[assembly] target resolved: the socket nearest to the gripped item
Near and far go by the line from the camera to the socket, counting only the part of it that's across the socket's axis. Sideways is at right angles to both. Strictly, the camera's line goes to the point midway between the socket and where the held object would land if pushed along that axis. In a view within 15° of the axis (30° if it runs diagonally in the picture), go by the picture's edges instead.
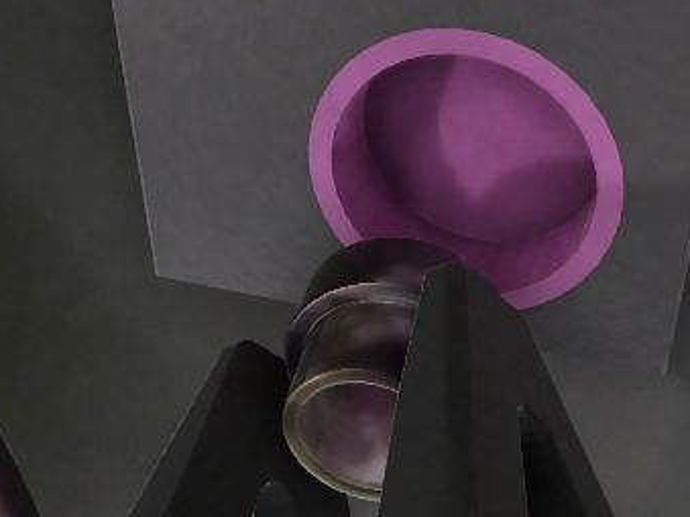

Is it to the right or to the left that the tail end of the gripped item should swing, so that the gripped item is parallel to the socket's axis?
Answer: Left

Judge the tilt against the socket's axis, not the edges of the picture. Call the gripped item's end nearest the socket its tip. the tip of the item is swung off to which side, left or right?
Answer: left

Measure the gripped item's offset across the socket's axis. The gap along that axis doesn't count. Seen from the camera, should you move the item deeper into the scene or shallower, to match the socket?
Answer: Shallower

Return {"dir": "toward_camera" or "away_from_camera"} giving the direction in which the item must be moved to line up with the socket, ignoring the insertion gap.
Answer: {"dir": "toward_camera"}
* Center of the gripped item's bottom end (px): (407,323)
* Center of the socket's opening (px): (459,182)
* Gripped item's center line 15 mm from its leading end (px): (377,411)
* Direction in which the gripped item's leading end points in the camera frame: [0.21, -0.57, 0.80]
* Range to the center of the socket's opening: 11.4 cm
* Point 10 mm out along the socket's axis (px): (435,231)
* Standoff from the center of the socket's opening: 5.4 mm
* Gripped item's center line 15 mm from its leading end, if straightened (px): (366,410)
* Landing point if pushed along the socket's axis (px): (420,296)
